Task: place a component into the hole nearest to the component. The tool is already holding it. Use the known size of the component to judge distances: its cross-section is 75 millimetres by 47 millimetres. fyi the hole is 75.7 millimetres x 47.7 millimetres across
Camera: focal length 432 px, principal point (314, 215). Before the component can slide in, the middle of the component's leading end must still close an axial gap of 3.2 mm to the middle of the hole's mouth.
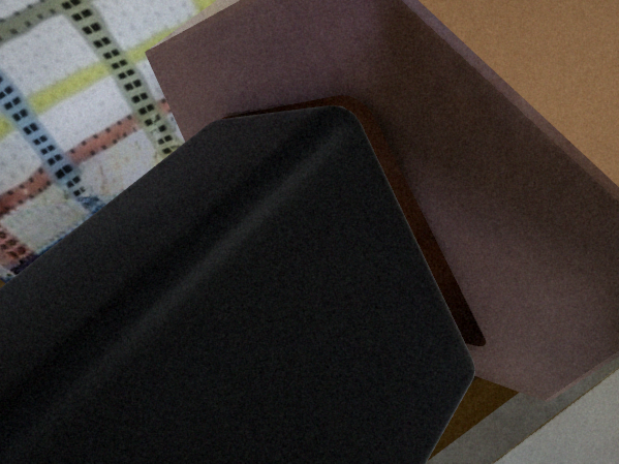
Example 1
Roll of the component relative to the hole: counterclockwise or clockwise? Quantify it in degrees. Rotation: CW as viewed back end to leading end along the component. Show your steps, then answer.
Across its leading end, its midline runs from (276, 109) to (406, 334)
Matched to the hole, that would run from (276, 109) to (406, 334)
So it's rolled about 0°
Answer: 0°

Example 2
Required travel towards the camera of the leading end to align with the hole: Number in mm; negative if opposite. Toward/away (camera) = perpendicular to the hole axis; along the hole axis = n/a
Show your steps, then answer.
Leading end at (352, 241), hole at (354, 236)
Gap along the axis ≈ 3.2 mm
Pushed straight in, it lands at (359, 232)
Its miss has a component of 6.7 px closer to the camera
Scale that way ≈ 1.92 px/mm
Offset = 6.7 / 1.92 = 3.5 mm
Answer: -3.5

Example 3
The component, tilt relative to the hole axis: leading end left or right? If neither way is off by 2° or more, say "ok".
Right
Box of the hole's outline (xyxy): [213, 91, 491, 350]
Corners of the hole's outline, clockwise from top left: (213, 119), (361, 91), (491, 350), (351, 307)
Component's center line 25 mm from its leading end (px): (283, 323)
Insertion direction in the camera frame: [0.56, -0.70, 0.44]
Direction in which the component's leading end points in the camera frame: [0.62, -0.66, 0.43]
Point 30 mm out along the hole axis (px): (282, 337)
